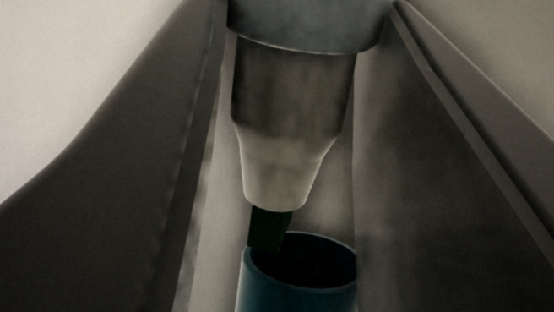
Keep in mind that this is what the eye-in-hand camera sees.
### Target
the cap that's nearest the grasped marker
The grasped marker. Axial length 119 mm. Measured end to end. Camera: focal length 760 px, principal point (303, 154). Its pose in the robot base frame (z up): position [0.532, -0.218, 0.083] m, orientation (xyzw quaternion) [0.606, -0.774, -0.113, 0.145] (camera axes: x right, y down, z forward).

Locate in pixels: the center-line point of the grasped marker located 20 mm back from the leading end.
(292, 64)
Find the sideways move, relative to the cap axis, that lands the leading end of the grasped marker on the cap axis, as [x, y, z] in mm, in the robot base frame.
[-1.7, -4.4, -1.3]
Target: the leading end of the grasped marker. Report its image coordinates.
(266, 243)
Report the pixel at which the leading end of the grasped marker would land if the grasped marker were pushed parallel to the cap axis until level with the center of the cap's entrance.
(263, 261)
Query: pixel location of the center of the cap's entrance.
(305, 259)
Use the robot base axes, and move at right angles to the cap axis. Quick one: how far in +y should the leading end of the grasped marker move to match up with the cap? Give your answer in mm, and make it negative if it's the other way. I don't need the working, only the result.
-4
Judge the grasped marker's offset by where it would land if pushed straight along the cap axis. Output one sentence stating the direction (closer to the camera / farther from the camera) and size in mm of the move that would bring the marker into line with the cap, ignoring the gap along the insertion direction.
Move it 2 mm farther from the camera.
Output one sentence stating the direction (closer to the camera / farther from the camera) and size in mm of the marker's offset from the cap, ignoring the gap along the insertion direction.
The marker is 2 mm closer to the camera.
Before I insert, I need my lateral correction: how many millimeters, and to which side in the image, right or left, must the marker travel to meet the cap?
4 mm, right
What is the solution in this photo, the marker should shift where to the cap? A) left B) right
B
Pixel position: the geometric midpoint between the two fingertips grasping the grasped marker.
(291, 15)
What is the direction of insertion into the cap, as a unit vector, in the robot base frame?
[-0.93, 0.36, -0.01]
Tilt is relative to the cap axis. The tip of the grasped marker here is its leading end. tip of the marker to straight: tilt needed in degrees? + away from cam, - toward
-3°
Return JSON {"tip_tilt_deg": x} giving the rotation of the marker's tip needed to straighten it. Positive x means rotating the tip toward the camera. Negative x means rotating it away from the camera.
{"tip_tilt_deg": 3}
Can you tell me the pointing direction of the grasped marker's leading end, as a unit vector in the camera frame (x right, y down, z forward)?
[-0.15, 0.91, 0.39]
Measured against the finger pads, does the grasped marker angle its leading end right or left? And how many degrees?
left, 1 deg
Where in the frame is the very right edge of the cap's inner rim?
(361, 267)
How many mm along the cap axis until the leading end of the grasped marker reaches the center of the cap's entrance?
2 mm
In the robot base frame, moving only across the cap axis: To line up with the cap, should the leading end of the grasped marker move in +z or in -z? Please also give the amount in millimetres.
-z, 1 mm
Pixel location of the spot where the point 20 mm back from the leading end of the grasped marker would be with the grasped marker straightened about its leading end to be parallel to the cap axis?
(292, 61)
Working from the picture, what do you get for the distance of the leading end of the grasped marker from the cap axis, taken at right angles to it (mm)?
5 mm
